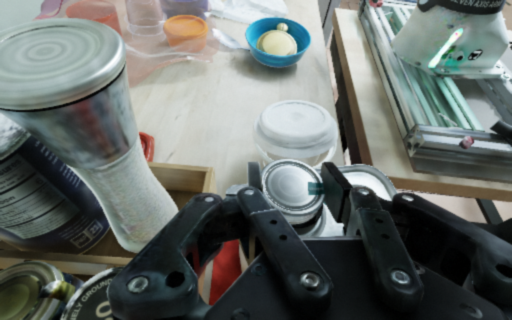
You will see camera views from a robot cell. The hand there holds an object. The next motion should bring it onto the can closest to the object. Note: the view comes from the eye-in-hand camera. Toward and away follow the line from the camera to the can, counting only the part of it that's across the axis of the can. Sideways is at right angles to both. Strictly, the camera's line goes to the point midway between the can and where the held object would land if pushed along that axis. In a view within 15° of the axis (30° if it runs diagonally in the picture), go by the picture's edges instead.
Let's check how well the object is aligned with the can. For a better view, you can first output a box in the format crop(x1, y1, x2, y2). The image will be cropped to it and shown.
crop(210, 90, 360, 240)
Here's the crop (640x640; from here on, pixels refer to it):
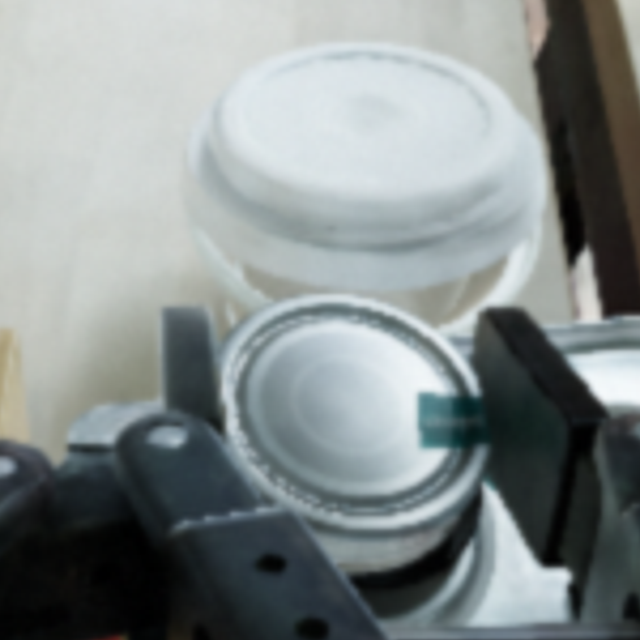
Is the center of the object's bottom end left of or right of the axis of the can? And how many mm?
6 mm left
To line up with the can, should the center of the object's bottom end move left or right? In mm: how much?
6 mm right
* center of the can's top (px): (362,473)
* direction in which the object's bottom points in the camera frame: [-0.10, 0.63, 0.77]
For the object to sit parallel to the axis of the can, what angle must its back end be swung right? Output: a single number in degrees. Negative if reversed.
0
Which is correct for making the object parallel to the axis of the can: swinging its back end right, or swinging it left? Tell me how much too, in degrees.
0°
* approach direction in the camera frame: [-0.08, 0.60, 0.79]
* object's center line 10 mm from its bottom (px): (345,414)
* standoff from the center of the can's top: 3 mm
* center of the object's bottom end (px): (332,449)
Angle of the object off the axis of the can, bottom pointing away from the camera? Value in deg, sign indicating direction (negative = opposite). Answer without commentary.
-3
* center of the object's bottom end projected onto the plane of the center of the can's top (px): (329,459)
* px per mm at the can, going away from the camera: 5.5
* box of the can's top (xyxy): [239, 371, 483, 590]
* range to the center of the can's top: 17.7 cm
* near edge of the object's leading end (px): (285,564)
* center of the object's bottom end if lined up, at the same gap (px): (366,464)
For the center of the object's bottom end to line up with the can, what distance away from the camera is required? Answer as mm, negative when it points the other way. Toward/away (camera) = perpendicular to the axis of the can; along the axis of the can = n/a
0
